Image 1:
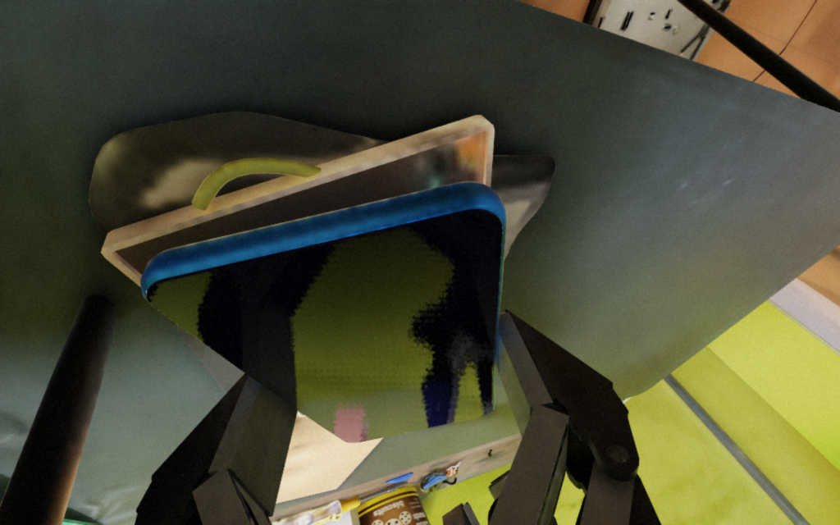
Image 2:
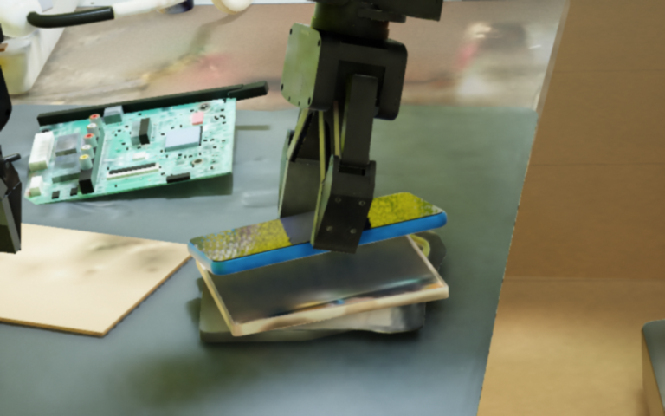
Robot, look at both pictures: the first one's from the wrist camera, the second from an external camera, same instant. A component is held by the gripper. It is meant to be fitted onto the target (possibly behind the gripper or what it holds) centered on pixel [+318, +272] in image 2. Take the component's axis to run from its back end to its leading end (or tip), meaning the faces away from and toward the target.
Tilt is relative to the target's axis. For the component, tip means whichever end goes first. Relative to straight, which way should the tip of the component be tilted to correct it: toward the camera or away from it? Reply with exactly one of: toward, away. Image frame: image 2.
away
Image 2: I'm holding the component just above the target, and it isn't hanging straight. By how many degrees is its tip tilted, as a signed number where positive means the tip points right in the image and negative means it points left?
4°
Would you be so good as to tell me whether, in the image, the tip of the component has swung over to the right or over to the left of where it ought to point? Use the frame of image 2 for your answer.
It has swung 4° over to the right.
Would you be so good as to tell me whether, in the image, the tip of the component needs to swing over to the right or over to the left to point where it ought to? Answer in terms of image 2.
It needs to swing 4° over to the left.
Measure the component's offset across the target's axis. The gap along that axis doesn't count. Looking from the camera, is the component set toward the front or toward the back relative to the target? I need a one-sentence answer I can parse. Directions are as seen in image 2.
It is set toward the front.
